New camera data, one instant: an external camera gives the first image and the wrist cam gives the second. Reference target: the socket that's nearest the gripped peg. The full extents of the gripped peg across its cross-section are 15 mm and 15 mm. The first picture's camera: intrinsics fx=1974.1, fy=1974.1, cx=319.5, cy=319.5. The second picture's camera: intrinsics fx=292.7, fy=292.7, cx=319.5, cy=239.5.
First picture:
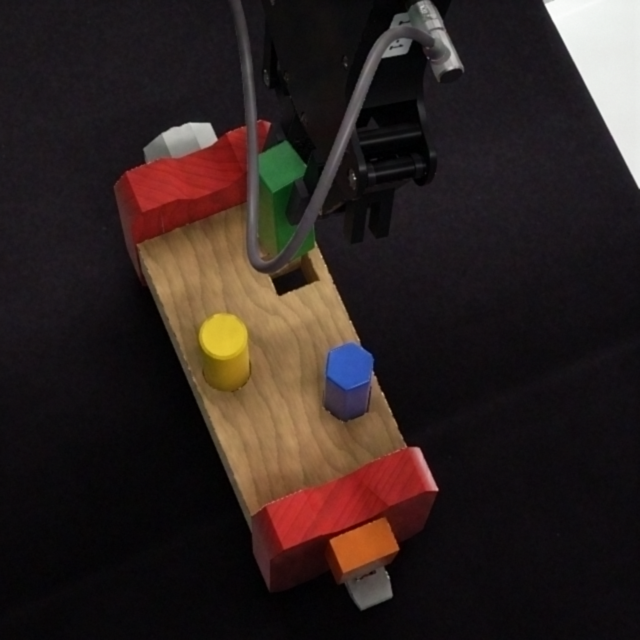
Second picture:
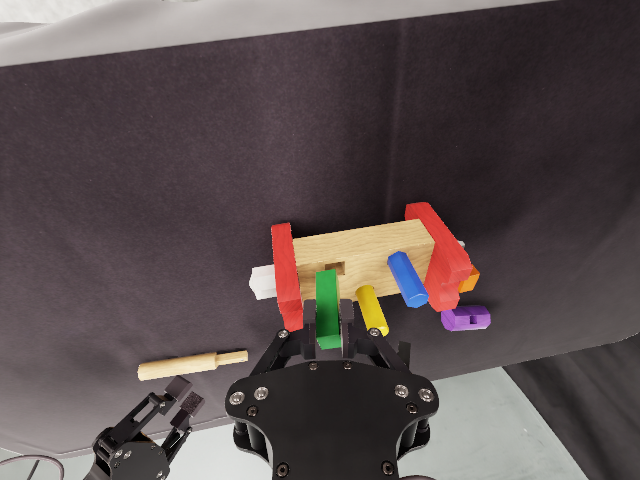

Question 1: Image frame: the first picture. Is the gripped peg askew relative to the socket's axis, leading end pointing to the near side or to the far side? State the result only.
Near side
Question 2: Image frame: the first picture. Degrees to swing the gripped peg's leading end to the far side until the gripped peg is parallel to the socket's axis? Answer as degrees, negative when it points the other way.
8
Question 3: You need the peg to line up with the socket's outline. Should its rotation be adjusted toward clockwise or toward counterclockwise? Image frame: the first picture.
It should be adjusted toward clockwise.
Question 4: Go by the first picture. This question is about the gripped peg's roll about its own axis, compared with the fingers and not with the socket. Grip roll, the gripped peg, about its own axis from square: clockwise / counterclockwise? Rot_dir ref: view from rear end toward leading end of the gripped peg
Counterclockwise
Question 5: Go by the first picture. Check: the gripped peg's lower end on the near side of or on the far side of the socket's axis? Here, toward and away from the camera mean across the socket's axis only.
Far side
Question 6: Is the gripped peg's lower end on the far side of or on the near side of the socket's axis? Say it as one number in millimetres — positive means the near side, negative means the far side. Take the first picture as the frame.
-7.3
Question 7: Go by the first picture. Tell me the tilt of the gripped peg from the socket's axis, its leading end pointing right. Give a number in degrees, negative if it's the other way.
3
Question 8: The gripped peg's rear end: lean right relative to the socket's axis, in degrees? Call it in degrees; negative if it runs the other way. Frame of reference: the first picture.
-3
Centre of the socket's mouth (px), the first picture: (290, 268)
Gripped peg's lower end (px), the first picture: (286, 242)
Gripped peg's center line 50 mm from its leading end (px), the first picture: (279, 171)
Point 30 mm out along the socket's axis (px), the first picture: (290, 240)
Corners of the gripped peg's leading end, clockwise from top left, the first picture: (257, 237), (293, 216), (316, 248), (280, 269)
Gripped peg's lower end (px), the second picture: (327, 276)
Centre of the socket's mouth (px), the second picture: (335, 269)
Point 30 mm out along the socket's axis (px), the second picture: (343, 301)
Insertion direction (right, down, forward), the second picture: [-0.17, -0.66, 0.73]
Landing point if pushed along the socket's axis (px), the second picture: (325, 269)
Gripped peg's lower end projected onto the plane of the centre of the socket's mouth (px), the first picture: (286, 248)
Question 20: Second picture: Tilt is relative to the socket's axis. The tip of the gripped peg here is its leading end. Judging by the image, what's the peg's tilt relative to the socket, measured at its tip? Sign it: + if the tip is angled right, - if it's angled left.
9°
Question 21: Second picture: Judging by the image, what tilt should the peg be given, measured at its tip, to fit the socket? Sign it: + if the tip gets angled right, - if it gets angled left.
-9°
